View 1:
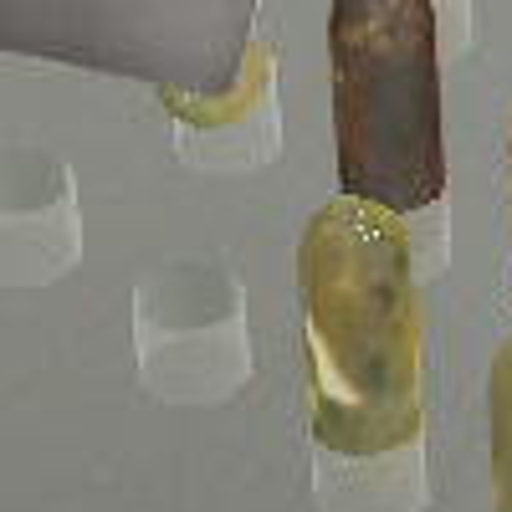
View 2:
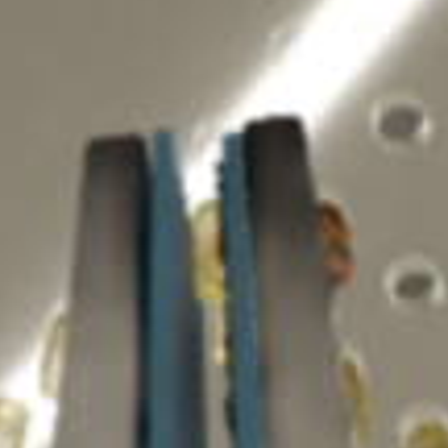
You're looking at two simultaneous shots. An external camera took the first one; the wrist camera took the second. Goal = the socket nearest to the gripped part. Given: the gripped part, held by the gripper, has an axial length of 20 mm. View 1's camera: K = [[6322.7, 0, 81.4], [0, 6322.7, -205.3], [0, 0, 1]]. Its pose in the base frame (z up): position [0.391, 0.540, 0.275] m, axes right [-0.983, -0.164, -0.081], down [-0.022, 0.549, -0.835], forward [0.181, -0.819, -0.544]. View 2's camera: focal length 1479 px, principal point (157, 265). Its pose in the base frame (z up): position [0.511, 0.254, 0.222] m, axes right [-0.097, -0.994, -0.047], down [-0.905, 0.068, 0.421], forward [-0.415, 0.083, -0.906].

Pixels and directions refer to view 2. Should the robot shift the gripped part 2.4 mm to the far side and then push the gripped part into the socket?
Not yet. That move goes the wrong way. Move the gripped part 2.4 mm to the near side. Then guide it straight in.
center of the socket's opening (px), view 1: (187, 296)
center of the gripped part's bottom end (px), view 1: (211, 118)
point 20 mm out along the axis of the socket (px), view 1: (161, 7)
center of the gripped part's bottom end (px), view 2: (216, 214)
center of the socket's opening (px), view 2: (220, 154)
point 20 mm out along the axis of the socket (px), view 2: (218, 220)
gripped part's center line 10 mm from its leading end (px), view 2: (214, 249)
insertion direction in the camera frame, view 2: [0.05, -0.42, 0.91]
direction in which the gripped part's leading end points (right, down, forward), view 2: [0.05, -0.40, 0.92]
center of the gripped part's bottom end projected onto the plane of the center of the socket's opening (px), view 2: (217, 173)
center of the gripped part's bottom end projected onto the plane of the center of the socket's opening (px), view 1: (227, 302)
